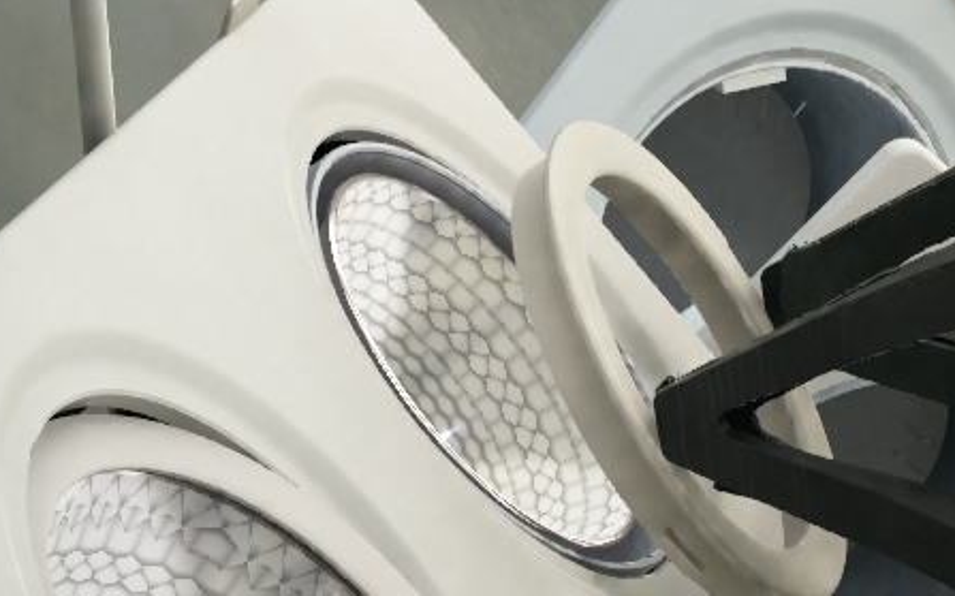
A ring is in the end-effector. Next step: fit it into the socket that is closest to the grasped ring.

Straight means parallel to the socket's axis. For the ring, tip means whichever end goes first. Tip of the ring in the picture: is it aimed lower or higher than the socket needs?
higher
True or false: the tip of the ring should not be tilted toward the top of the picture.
True
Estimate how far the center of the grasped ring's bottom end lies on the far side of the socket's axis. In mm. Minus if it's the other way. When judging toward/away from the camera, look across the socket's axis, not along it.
+5
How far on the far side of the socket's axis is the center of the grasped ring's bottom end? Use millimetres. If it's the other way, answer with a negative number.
+5
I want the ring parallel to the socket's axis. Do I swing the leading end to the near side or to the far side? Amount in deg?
1° to the far side
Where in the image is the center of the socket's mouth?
(509, 337)
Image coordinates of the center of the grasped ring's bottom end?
(651, 384)
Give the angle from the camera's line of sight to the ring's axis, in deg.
71
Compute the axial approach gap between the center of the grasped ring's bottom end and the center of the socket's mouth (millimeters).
13
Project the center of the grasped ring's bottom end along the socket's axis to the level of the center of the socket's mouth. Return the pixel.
(592, 428)
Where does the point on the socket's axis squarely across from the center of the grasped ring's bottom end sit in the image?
(567, 292)
